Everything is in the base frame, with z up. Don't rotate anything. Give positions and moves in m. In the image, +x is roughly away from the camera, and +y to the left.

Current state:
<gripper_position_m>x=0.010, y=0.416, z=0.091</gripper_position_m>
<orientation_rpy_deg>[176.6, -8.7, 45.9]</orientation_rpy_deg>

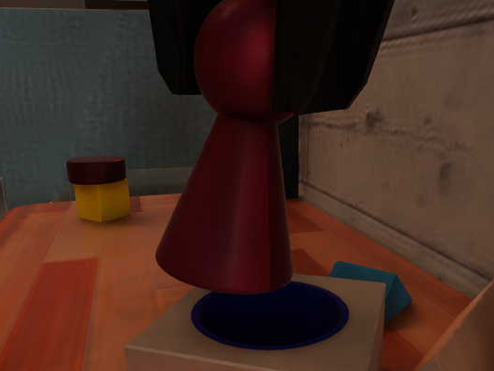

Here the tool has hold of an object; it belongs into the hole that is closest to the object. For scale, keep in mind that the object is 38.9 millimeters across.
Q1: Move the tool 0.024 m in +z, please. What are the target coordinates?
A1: x=0.010, y=0.416, z=0.115
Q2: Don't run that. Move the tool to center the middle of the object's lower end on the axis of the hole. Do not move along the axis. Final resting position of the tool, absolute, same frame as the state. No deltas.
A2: x=0.010, y=0.403, z=0.091
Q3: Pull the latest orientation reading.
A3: [176.6, -8.7, 45.9]
